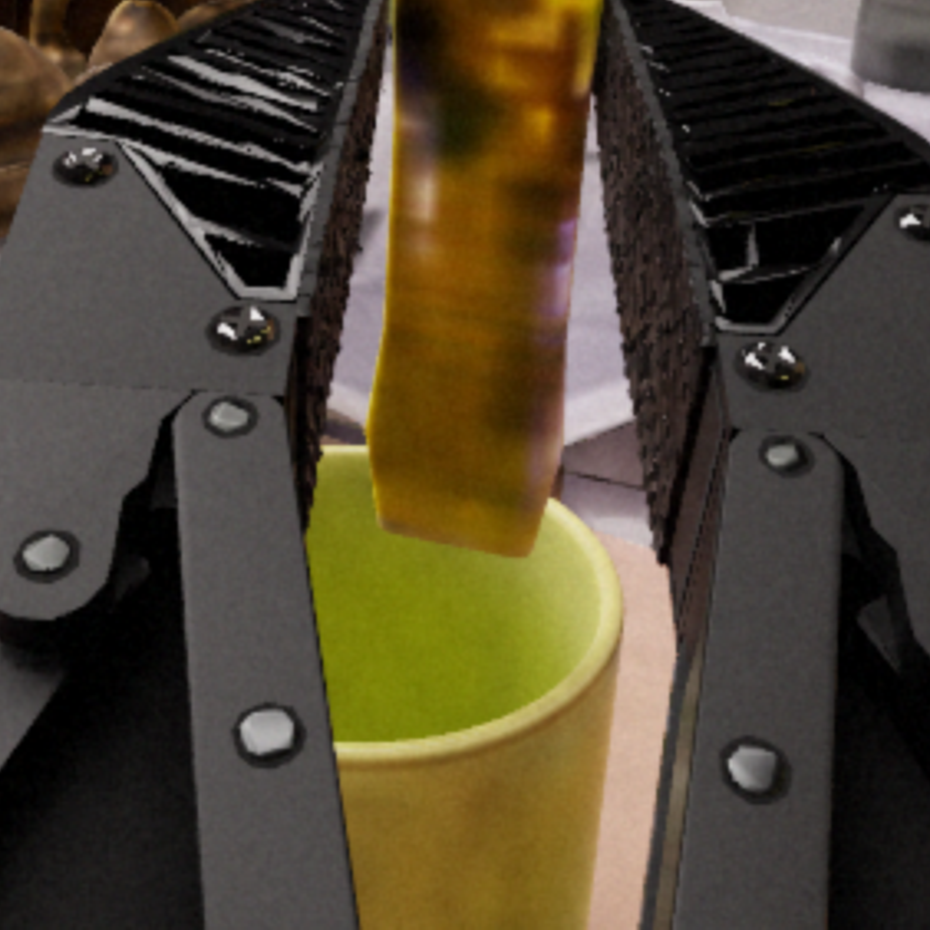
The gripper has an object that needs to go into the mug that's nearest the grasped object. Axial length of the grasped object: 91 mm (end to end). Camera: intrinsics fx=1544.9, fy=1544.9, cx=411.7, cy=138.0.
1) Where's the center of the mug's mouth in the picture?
(359, 573)
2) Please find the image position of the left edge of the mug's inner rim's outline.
(116, 562)
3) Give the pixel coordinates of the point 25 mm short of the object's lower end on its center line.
(467, 391)
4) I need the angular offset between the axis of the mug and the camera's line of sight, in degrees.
56
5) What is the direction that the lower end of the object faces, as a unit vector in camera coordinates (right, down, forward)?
[-0.04, 0.86, 0.51]
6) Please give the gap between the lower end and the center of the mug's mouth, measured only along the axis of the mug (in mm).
13.7
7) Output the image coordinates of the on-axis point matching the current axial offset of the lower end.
(362, 492)
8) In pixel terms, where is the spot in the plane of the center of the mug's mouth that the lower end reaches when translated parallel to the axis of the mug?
(453, 612)
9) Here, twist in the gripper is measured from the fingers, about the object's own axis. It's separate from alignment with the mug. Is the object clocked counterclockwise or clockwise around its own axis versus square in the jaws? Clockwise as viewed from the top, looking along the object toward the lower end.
Clockwise
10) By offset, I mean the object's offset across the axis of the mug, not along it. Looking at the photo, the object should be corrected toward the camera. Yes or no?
No
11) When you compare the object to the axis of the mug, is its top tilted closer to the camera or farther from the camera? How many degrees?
12° closer
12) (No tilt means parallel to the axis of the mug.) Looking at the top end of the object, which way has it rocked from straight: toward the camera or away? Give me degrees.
Toward the camera, 12°
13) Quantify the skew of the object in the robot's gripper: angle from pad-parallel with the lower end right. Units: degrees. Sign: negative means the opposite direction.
1
